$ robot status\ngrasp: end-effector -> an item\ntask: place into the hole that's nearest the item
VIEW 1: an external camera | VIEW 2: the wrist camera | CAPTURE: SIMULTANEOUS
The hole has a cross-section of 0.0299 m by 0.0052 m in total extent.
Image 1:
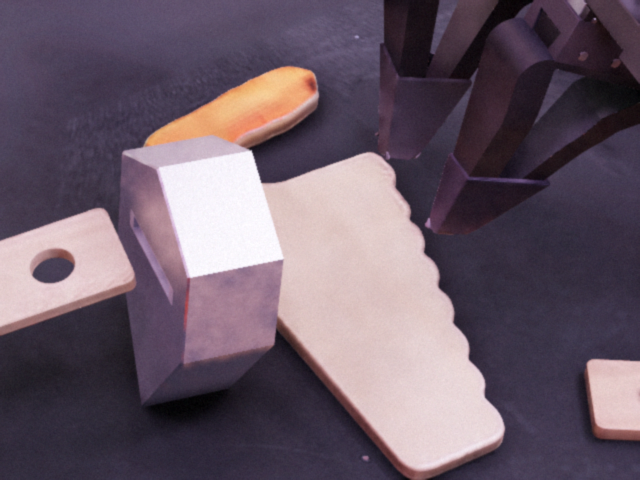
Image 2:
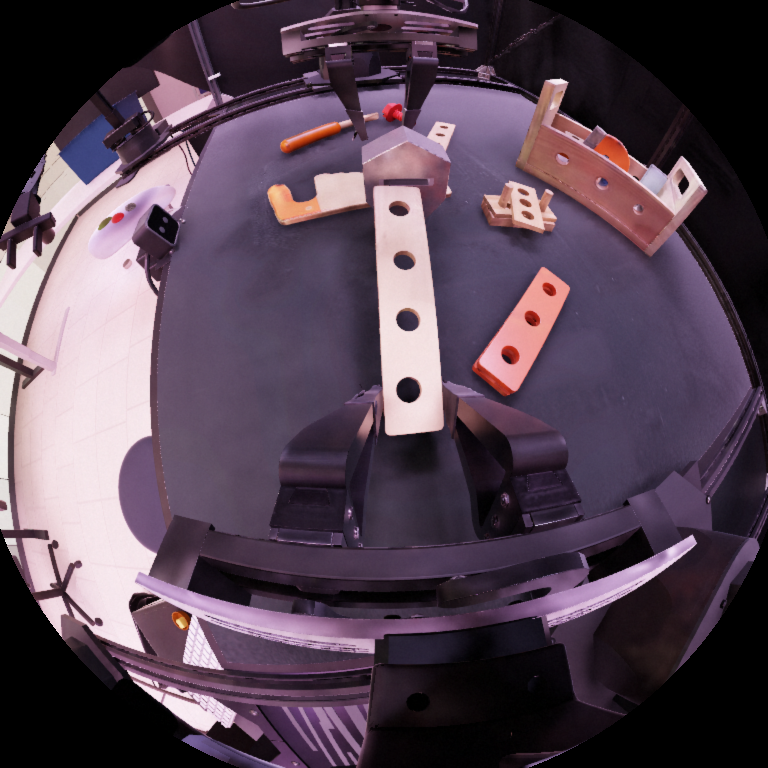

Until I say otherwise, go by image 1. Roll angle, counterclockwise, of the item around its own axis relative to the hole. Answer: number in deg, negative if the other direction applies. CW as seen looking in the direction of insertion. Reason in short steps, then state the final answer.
Across its leading end, its midline runs from (105, 210) to (138, 282)
Matched to the hole, that would run from (106, 214) to (137, 279)
So it's rolled about 5° clockwise
Answer: -5

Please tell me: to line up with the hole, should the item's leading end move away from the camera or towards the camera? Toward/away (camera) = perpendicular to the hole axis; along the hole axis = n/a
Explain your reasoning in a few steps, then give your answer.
Image 1: leading end at (121, 246), hole at (151, 256)
Image 2: leading end at (396, 188), hole at (406, 181)
Let g be the gap along the axis, d the offset away from image 1's camera, and s the offset downward in image 1
s ≈ -4.4 mm
In image 1 it looks 7.4 mm out along the axis: 0.96 g + 0.28 d = 7.4
In image 2 it looks -7.4 mm across the axis (right is positive): -0.85 d + 0.53 s = -7.4
Solving: g = 6.0 mm, d = 6.0 mm
Answer: towards

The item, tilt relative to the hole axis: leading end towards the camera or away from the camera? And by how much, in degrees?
towards, 9°
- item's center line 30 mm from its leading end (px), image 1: (19, 281)
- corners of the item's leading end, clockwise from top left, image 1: (104, 205), (137, 277), (139, 287), (106, 216)
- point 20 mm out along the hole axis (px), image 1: (82, 270)
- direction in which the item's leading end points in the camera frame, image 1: [0.93, -0.32, 0.19]
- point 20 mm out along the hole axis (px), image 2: (410, 198)
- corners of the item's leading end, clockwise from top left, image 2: (373, 185), (418, 186), (417, 191), (373, 190)
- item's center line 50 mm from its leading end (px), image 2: (402, 250)
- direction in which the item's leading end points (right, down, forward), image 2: [-0.05, -1.00, 0.08]
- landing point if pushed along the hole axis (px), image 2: (395, 183)
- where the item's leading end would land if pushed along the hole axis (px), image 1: (142, 242)

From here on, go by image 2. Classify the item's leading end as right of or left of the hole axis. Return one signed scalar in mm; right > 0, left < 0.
-7.4

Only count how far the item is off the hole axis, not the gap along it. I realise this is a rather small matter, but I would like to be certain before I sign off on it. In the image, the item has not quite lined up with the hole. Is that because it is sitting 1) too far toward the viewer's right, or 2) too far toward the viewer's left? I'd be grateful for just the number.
2
